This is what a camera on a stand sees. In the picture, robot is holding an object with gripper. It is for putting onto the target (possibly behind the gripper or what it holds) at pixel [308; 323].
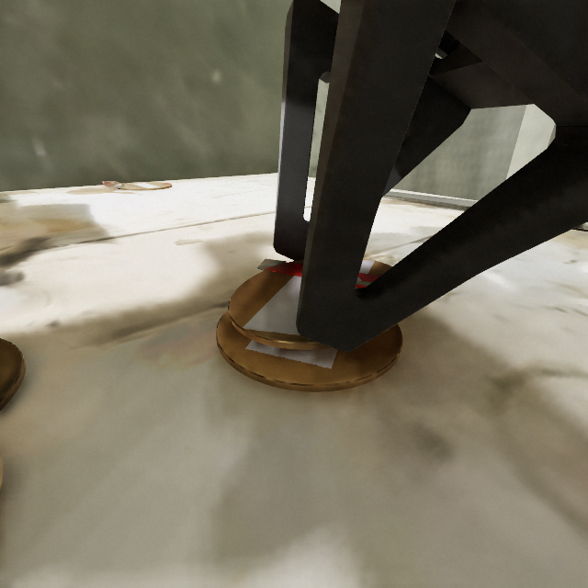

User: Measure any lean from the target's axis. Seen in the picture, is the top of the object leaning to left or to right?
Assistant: left
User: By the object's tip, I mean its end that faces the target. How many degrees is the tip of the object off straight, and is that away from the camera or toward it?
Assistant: 2°, away from the camera
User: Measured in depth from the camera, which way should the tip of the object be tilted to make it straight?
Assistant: Toward the camera
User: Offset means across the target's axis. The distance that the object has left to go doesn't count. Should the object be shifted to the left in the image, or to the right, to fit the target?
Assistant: It should be shifted to the left.
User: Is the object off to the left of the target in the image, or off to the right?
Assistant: It's off to the right.
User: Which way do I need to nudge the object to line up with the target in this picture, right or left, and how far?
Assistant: Left, 2.6 mm
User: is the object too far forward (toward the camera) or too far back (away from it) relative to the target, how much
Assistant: too far back, 5.3 mm
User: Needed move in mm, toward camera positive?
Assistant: 5.3 mm
